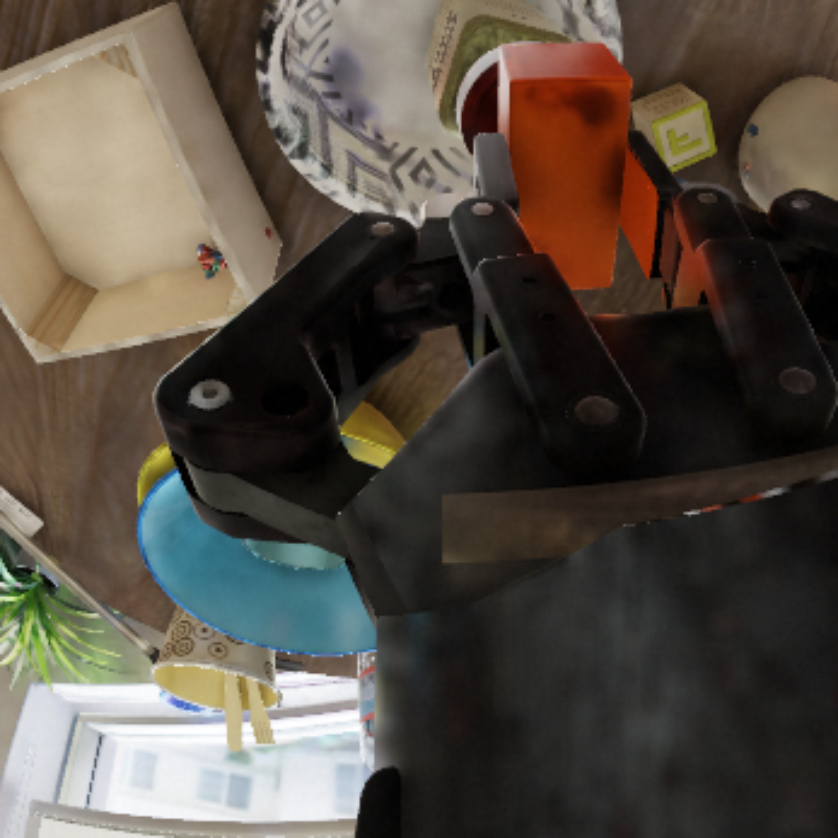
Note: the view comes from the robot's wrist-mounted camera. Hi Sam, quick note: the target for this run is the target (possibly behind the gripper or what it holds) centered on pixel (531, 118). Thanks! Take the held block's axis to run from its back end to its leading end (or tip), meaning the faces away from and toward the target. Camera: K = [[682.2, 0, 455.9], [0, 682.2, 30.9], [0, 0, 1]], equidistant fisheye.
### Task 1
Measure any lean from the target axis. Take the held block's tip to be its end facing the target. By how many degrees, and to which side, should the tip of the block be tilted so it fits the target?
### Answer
5° to the left

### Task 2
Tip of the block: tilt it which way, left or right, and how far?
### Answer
5° to the left

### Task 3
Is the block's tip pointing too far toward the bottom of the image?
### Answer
No

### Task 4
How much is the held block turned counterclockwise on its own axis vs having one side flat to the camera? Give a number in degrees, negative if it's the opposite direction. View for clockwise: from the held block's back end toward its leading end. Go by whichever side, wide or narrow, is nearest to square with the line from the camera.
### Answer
-19
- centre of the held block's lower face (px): x=548, y=143
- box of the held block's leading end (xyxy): [496, 41, 604, 235]
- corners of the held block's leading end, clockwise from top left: x=499, y=42, x=604, y=41, x=591, y=230, x=496, y=235
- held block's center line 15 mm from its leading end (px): x=557, y=168
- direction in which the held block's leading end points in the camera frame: [-0.02, -0.27, 0.96]
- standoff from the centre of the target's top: 21 mm
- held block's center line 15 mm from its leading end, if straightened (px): x=562, y=165
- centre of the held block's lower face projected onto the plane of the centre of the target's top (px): x=533, y=118
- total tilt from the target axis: 6°
